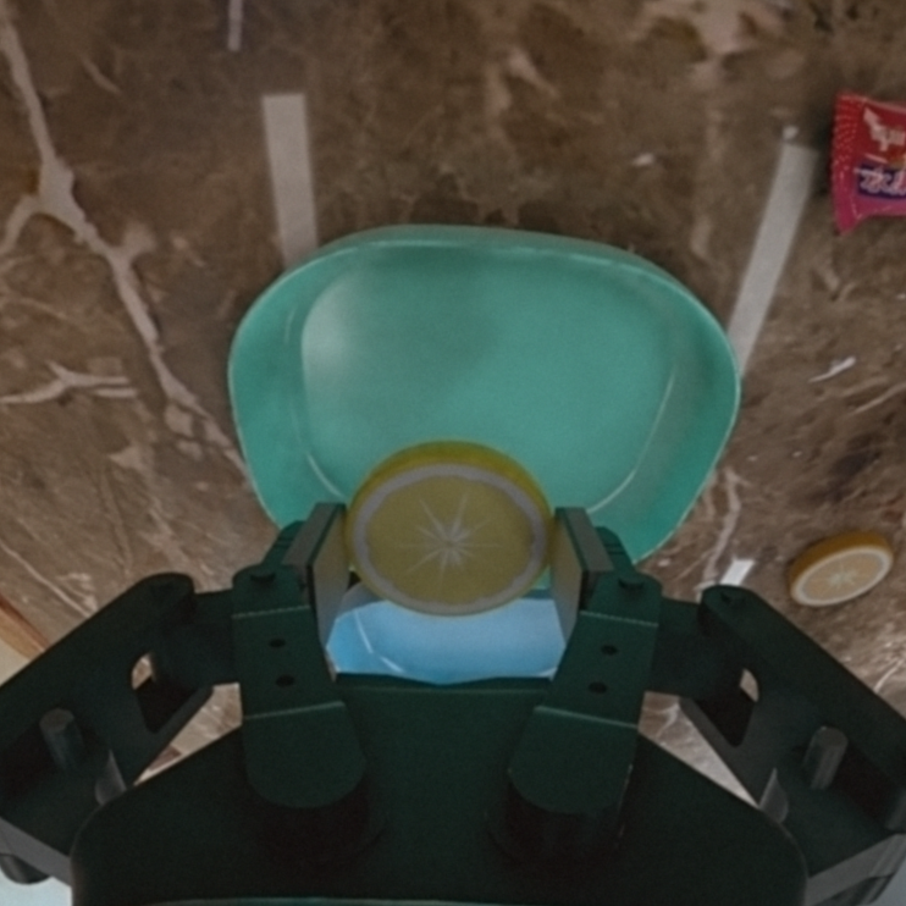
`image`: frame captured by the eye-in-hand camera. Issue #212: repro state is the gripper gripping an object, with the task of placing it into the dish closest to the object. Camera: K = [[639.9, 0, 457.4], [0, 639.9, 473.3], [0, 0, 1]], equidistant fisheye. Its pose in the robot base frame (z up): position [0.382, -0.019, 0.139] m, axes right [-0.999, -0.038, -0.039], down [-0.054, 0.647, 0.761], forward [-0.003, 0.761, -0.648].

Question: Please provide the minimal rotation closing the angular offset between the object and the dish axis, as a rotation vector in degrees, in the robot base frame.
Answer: [-16, 1, 0]
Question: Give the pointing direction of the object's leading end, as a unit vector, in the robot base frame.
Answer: [0.02, 0.28, -0.96]
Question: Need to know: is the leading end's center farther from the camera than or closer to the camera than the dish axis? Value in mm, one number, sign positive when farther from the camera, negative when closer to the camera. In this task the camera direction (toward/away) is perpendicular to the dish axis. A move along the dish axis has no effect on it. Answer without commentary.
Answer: 1.1
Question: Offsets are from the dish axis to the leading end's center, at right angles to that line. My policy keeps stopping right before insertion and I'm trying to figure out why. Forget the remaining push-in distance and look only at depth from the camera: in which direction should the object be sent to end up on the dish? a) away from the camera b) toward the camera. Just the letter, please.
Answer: b
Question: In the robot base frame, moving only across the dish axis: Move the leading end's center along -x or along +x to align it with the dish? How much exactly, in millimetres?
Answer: -x, 6.8 mm
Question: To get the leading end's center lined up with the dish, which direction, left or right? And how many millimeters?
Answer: Right, 6.8 mm
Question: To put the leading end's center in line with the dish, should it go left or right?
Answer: Right
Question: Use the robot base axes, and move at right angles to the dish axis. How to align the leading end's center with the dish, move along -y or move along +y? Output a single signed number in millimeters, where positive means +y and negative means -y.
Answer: -1.3
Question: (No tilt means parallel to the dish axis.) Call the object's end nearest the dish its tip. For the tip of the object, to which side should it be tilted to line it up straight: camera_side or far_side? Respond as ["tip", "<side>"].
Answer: ["tip", "camera_side"]
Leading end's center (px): x=450, y=523
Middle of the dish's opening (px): x=478, y=462
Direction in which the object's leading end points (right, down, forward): [0.01, -0.55, 0.83]
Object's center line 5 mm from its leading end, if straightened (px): x=449, y=540
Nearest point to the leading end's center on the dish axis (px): x=477, y=522
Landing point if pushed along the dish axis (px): x=453, y=464
